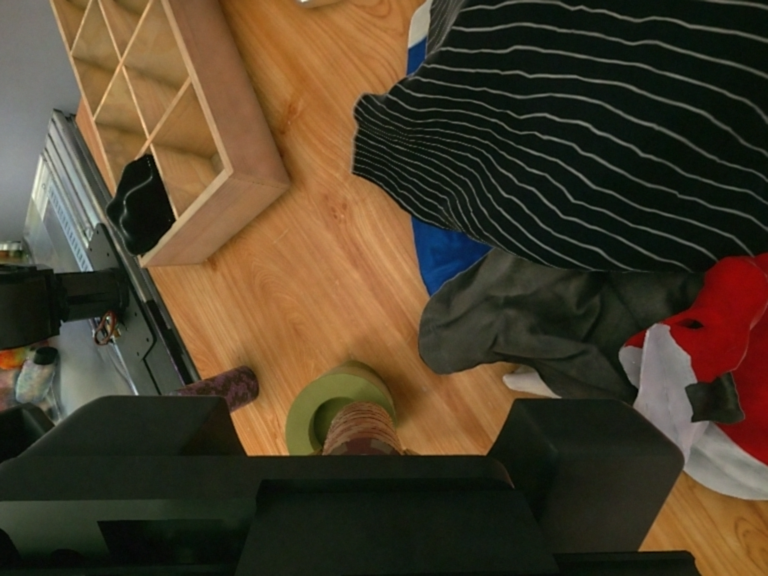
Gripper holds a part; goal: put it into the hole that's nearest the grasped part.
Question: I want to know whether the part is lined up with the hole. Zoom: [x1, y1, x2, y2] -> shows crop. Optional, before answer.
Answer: [290, 360, 470, 540]
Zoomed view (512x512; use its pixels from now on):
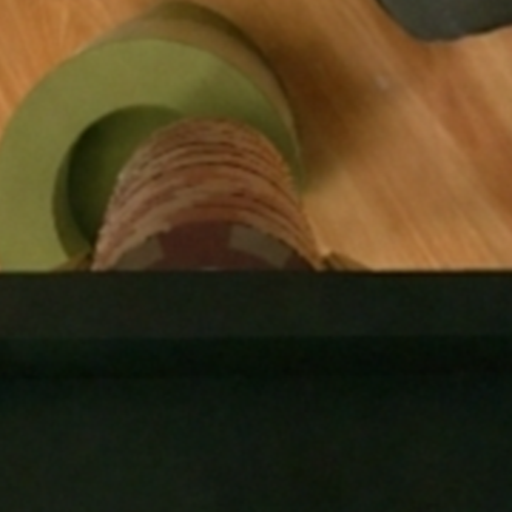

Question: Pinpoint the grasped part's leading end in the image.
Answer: [204, 212]

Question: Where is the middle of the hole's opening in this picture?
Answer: [144, 200]

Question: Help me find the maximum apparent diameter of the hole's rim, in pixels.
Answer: 196 px

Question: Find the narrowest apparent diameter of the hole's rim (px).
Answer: 182 px

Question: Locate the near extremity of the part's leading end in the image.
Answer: [233, 119]

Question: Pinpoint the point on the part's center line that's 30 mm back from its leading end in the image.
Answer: [206, 268]

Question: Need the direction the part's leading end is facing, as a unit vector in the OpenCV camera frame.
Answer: [-0.08, 0.15, 0.99]

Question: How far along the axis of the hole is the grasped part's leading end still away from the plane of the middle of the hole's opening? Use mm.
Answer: 9.0 mm

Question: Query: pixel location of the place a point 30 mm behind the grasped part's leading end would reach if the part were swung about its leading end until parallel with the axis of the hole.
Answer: [192, 271]

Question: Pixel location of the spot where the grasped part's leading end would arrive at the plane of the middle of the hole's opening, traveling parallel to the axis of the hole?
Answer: [207, 198]

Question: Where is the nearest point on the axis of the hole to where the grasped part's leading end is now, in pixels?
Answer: [138, 214]

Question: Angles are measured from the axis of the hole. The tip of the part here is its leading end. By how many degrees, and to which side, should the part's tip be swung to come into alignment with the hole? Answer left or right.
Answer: 4 degrees, right

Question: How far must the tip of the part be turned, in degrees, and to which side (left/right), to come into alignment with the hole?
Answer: 4 degrees, right

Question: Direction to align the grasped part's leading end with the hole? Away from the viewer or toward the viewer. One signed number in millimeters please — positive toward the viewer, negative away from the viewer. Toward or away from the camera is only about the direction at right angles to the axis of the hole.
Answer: -4.6

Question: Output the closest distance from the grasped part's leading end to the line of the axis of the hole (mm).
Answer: 14.2 mm
